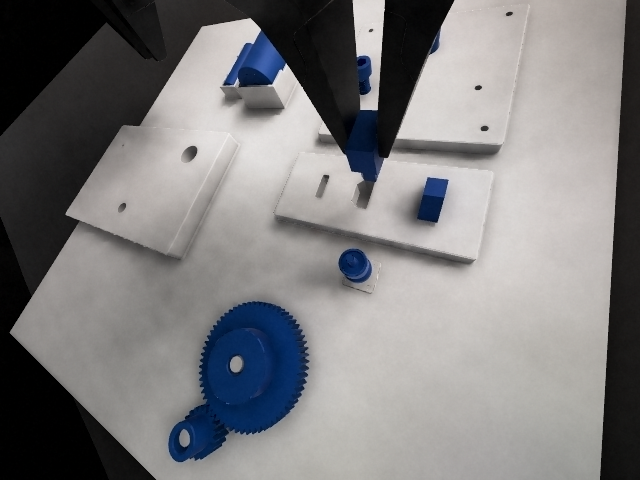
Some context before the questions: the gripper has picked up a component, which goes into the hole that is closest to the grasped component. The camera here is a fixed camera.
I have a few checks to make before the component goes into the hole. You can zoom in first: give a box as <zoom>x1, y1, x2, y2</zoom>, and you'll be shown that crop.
<zoom>310, 110, 440, 240</zoom>
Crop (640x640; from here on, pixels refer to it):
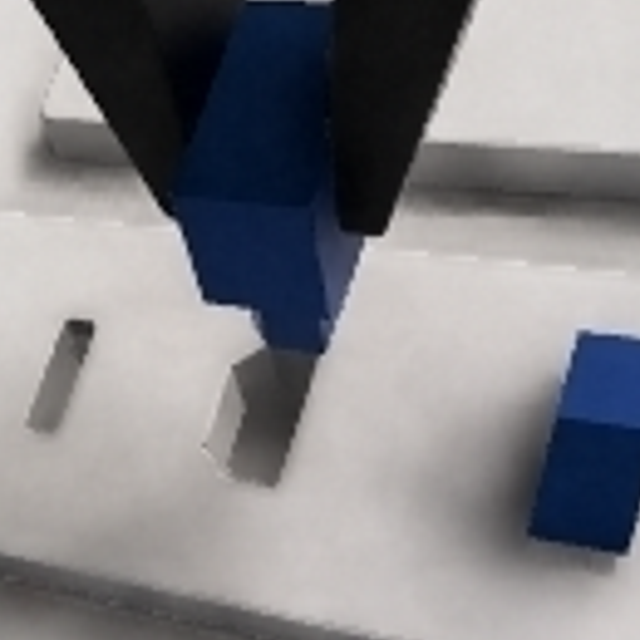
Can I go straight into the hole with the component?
Not yet. Move the component 9 mm left and 2 mm toward the camera. Then slide it straight in.
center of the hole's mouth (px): [258, 411]
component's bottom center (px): [310, 281]
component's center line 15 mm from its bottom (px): [292, 182]
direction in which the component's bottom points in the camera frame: [0.32, 0.33, 0.89]
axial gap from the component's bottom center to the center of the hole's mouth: 19 mm
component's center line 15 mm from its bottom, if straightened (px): [294, 182]
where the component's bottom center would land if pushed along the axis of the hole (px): [327, 380]
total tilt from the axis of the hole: 0.8 degrees
